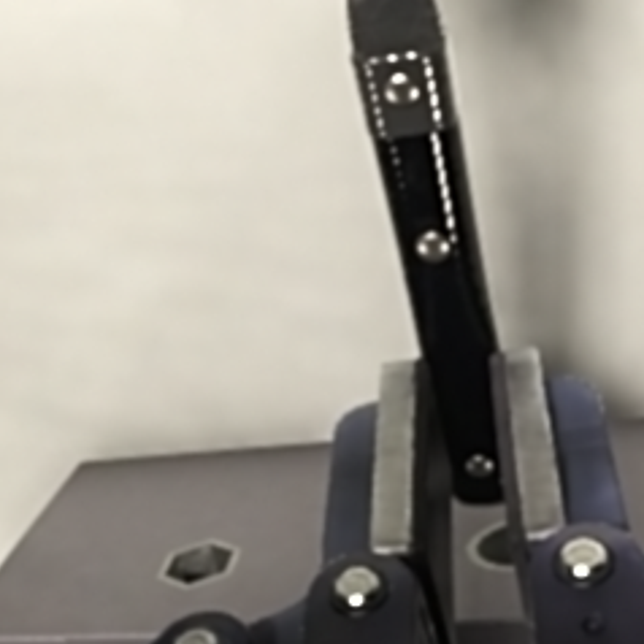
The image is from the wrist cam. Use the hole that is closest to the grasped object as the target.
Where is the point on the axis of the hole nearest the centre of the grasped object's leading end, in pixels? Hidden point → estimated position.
(521, 483)

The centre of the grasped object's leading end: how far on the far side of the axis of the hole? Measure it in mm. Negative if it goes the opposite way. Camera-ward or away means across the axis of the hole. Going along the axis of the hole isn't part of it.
-4

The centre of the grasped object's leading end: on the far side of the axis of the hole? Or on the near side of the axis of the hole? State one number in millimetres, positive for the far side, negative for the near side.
-4

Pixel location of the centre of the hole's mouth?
(528, 543)

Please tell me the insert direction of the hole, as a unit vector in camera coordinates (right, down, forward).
[0.10, 0.88, 0.46]

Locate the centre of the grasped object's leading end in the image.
(490, 500)

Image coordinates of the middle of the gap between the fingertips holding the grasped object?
(471, 406)

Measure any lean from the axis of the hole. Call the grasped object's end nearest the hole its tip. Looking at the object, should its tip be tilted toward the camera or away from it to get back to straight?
toward

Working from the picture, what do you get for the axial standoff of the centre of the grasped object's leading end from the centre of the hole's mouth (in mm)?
12 mm

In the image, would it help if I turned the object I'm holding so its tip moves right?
No

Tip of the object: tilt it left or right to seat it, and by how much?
Left by 3°

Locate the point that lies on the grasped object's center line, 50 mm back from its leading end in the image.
(438, 241)

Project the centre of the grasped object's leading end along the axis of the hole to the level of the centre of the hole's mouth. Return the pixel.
(499, 561)

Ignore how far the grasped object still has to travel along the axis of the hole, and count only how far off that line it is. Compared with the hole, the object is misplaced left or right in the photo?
Left

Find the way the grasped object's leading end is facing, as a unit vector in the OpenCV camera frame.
[0.11, 0.68, 0.72]

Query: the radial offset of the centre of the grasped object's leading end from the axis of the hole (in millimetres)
7 mm
